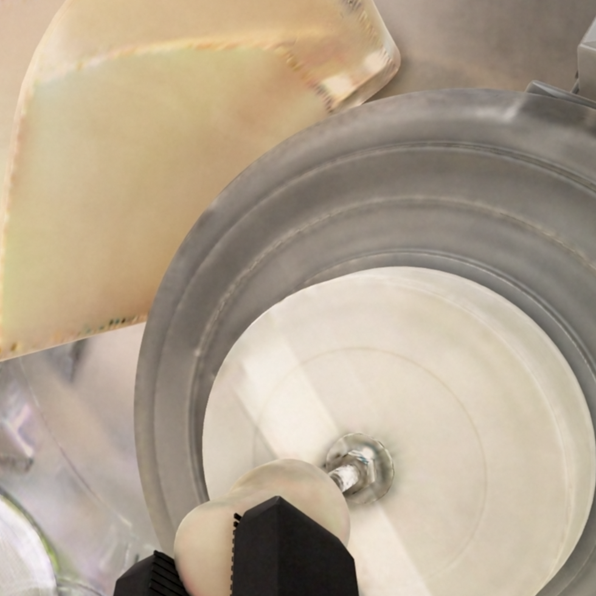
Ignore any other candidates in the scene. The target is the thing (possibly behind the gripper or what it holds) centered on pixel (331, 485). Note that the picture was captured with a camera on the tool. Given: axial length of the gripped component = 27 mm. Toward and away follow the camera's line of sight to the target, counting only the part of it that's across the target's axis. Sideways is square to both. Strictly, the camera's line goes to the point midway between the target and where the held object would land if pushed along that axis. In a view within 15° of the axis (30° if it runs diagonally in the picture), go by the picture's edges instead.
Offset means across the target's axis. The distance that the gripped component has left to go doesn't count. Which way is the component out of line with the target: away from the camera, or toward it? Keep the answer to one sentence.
It is out of line away from the camera.
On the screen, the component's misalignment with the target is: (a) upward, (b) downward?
(b) downward
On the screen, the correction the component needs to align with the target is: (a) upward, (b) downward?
(a) upward
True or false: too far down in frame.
True
